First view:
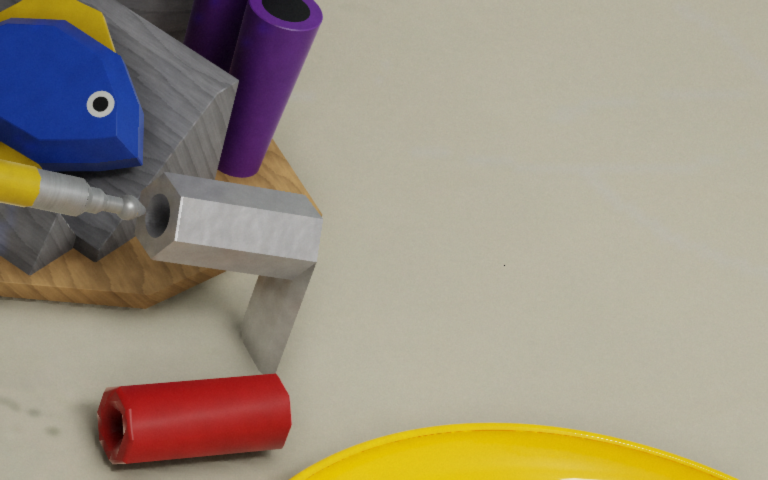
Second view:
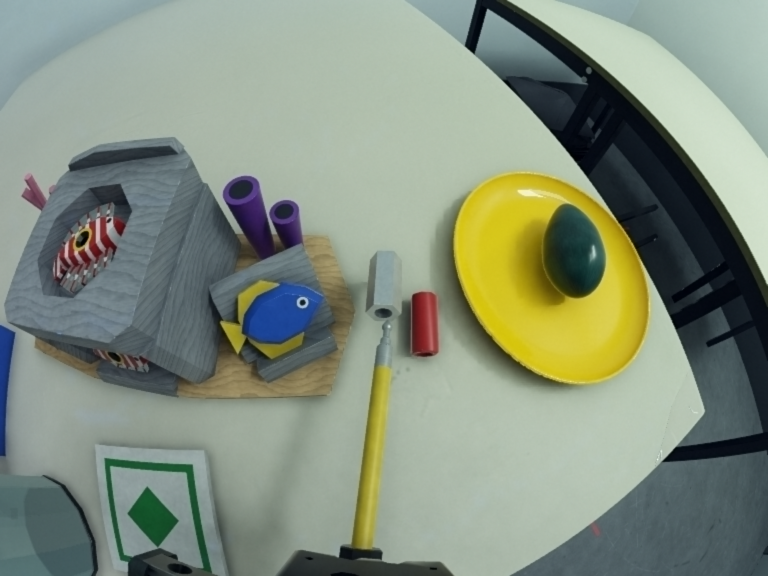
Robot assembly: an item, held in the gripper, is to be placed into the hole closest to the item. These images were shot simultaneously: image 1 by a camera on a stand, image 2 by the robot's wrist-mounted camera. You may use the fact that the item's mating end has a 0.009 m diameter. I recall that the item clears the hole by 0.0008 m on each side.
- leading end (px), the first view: [144, 210]
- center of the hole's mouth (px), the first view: [157, 215]
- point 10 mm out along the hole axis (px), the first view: [121, 210]
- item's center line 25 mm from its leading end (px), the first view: [50, 191]
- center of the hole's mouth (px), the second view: [383, 313]
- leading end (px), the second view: [388, 320]
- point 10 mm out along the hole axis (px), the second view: [382, 328]
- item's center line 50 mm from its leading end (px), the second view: [378, 405]
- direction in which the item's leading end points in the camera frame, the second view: [0.10, -0.78, 0.61]
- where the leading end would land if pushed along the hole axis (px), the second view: [388, 311]
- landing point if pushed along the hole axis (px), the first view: [166, 214]
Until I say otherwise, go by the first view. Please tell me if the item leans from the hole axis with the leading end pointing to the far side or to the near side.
near side
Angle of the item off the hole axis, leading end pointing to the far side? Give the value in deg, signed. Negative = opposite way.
-2
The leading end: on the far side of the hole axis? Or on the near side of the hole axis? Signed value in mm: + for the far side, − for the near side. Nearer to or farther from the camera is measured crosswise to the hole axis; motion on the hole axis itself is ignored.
-3.8
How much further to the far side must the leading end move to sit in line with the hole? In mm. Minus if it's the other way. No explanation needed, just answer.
3.8
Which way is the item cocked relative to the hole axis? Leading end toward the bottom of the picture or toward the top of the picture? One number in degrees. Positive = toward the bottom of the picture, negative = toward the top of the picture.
3
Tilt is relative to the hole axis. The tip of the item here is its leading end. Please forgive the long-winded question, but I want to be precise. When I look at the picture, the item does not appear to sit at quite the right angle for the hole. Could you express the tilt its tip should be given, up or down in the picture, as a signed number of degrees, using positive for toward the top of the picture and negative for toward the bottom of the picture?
+3°
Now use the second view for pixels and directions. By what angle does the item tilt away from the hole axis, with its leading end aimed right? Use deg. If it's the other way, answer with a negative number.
3
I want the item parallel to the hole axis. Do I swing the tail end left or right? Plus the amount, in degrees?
right, 3°
